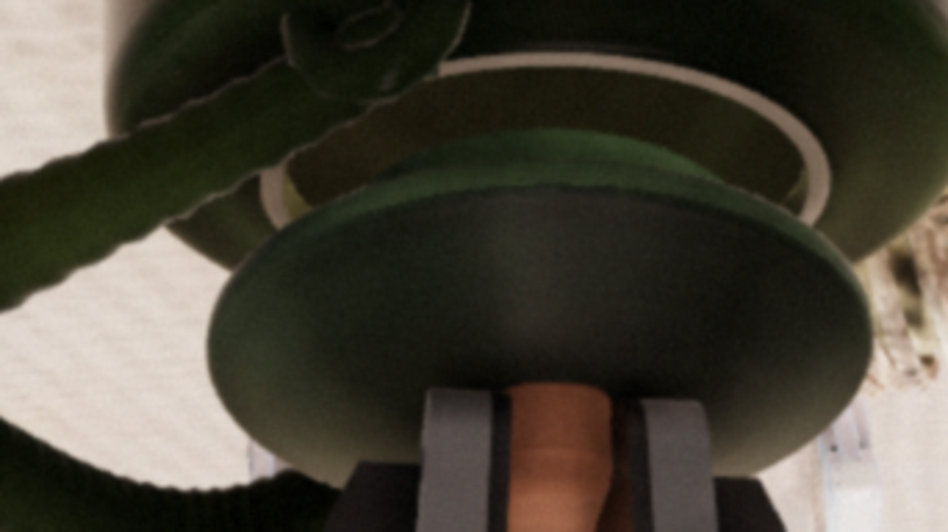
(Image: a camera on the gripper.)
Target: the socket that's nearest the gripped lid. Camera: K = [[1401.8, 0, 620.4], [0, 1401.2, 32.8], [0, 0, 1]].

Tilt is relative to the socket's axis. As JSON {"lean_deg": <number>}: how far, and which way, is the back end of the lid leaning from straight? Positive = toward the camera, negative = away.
{"lean_deg": 9}
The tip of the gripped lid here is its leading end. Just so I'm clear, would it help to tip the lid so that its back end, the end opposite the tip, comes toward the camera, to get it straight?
No
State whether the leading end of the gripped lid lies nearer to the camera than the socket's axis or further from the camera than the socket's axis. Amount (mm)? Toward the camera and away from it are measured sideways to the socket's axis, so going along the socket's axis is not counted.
Further, 1 mm
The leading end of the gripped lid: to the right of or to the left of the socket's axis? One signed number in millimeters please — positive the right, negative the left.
0
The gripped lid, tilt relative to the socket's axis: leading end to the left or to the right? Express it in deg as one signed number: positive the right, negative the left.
0
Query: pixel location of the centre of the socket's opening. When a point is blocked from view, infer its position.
(548, 205)
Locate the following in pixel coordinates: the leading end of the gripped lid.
(543, 259)
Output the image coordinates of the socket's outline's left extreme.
(283, 208)
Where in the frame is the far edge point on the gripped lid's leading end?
(544, 365)
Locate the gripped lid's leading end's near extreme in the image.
(542, 126)
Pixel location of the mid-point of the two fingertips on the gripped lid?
(550, 522)
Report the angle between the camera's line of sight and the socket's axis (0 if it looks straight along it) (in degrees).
64 deg
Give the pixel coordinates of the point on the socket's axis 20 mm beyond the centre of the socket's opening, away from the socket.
(549, 399)
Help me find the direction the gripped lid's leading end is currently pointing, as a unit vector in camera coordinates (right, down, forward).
[-0.05, -0.74, 0.67]
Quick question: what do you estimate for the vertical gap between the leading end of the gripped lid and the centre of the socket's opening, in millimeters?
6 mm
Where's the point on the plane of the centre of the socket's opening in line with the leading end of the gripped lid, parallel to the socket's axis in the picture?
(543, 208)
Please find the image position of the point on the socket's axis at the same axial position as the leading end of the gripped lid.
(548, 256)
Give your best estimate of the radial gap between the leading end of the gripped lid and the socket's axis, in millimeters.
1 mm
